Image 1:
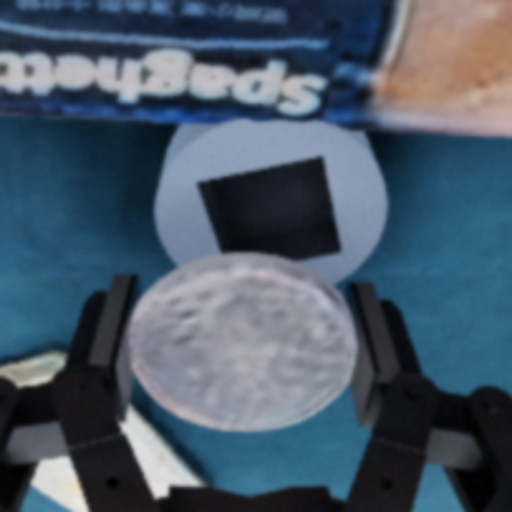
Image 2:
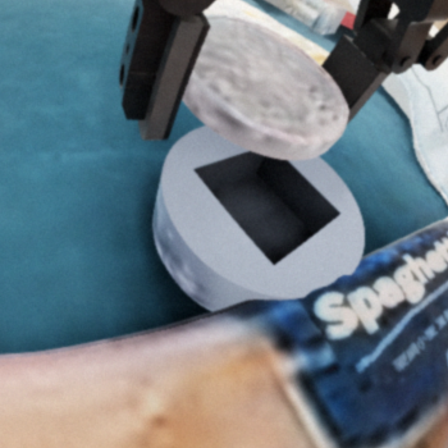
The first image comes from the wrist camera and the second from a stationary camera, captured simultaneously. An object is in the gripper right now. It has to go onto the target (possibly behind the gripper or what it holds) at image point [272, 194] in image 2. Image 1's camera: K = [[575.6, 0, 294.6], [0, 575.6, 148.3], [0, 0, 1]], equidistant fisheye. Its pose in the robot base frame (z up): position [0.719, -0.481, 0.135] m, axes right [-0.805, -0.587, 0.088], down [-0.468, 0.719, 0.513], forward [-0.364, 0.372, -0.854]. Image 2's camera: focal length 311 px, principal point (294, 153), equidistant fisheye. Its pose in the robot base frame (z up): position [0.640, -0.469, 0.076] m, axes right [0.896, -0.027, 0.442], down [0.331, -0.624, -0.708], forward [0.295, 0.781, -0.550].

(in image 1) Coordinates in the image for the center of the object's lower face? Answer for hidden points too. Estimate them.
(242, 344)

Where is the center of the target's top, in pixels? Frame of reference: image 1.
(272, 219)

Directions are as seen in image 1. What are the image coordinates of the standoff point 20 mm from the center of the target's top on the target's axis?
(277, 273)

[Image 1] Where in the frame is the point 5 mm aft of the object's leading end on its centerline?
(242, 357)

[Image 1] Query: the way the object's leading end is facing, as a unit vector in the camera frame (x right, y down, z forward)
[-0.08, -0.39, 0.92]

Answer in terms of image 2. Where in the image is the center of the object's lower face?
(259, 84)

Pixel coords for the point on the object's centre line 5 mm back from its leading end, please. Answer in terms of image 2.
(267, 72)

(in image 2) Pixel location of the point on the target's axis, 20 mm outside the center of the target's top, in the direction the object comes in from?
(307, 138)

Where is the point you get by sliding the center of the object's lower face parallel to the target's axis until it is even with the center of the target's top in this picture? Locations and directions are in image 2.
(245, 115)

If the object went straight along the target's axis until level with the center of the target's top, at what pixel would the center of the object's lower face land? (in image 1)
(241, 310)

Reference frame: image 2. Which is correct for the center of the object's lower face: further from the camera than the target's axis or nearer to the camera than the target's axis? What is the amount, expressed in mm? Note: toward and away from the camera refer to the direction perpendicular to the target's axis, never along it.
Further, 28.8 mm

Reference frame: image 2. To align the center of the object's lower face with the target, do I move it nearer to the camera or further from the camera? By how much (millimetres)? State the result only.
Nearer, 28.8 mm

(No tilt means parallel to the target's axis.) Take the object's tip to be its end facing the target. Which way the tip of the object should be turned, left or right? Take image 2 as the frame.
It should be turned to the right.

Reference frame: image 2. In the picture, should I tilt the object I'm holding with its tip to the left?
No

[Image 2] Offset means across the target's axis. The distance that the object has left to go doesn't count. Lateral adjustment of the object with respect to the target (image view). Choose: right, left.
Right

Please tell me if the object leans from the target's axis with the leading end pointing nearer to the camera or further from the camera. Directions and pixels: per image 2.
Further

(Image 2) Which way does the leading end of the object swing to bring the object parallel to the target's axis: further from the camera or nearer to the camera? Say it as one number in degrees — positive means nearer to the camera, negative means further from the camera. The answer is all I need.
5
